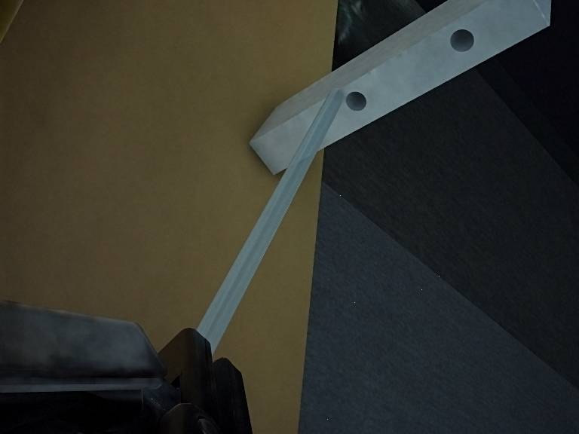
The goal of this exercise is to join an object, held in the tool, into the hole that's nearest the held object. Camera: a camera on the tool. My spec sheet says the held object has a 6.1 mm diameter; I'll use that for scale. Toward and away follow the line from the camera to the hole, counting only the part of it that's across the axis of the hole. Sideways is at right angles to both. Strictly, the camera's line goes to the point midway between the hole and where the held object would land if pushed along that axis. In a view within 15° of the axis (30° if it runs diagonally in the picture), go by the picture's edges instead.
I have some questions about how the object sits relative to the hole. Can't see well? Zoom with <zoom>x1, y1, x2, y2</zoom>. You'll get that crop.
<zoom>290, 40, 390, 140</zoom>
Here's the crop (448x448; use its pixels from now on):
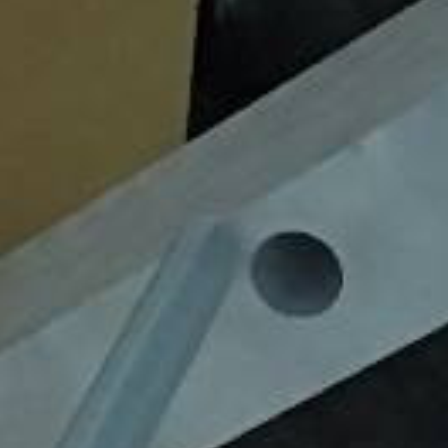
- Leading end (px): (210, 248)
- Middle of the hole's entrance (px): (296, 274)
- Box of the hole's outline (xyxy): [250, 231, 342, 317]
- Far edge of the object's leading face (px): (194, 276)
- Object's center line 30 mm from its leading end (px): (121, 412)
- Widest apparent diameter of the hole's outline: 95 px
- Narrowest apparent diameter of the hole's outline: 83 px
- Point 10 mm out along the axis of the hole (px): (267, 325)
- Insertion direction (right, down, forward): [0.32, -0.56, 0.77]

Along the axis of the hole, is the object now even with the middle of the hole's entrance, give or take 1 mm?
Yes
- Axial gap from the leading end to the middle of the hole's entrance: 0.2 mm
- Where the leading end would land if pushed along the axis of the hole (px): (210, 247)

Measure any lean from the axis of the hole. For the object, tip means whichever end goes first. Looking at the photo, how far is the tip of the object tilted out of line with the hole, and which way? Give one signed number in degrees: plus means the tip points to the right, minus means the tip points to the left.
-2°

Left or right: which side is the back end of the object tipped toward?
Right
